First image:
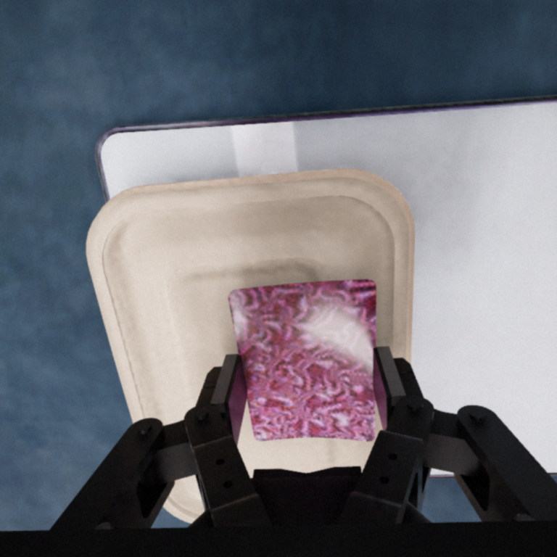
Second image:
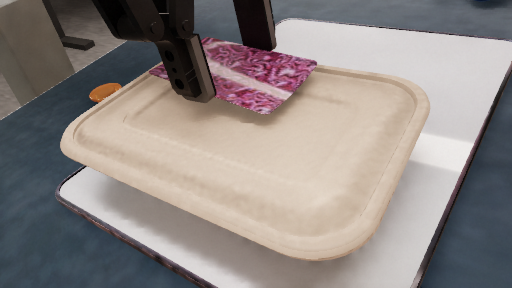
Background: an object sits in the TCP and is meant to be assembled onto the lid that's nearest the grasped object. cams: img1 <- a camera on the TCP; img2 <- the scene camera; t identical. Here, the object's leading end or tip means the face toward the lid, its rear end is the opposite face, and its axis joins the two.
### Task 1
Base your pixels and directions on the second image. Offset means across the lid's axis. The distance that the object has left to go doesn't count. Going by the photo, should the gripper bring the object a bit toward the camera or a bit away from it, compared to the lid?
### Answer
A bit toward the camera, 31.2 mm.

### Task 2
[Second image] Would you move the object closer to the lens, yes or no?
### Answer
Yes

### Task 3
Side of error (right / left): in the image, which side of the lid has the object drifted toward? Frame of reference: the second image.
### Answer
Right

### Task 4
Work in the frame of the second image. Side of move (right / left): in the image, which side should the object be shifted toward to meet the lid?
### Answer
Left

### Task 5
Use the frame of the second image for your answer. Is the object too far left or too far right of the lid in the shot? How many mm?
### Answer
Right, 3.9 mm

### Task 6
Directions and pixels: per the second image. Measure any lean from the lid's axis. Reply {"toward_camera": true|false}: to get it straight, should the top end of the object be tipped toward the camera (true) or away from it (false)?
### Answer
{"toward_camera": false}

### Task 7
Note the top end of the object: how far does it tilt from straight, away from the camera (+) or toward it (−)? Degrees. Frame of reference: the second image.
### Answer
-3°

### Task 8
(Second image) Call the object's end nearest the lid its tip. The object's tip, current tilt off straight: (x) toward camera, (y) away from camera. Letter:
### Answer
y

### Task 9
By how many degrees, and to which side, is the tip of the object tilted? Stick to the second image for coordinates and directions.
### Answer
5° to the left

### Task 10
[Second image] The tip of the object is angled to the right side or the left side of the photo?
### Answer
It is angled to the left side.
